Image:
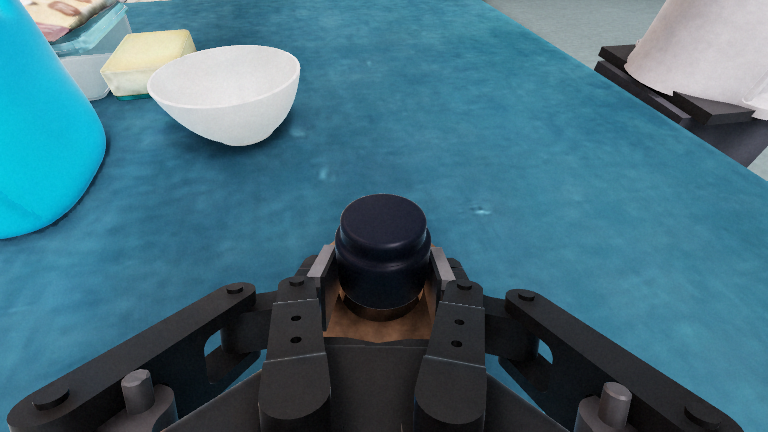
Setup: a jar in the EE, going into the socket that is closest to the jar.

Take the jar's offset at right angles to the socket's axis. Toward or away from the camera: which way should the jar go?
Away from the camera
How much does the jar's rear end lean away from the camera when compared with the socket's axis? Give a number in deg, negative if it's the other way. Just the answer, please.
8
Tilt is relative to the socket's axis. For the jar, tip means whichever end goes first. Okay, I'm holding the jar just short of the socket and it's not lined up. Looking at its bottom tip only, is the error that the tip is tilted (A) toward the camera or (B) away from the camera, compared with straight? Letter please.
A
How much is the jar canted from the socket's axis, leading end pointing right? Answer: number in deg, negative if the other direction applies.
-1
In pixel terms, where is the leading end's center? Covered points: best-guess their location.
(382, 275)
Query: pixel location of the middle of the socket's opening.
(381, 282)
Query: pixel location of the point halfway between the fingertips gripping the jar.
(382, 270)
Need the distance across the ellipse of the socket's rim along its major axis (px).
85
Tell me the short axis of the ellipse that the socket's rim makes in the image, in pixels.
72
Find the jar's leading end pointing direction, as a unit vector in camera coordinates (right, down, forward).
[-0.02, 0.79, 0.62]
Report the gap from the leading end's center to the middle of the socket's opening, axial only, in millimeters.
9.4
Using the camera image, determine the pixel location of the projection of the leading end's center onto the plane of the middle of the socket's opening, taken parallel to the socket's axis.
(382, 286)
